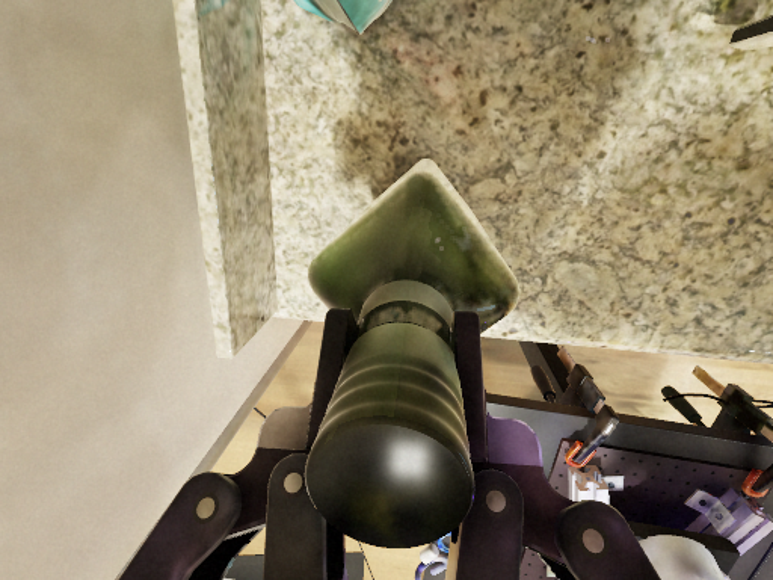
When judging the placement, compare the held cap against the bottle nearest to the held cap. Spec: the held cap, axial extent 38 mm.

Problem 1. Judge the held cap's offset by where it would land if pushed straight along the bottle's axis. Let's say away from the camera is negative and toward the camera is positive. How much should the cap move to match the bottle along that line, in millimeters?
+1.8 mm
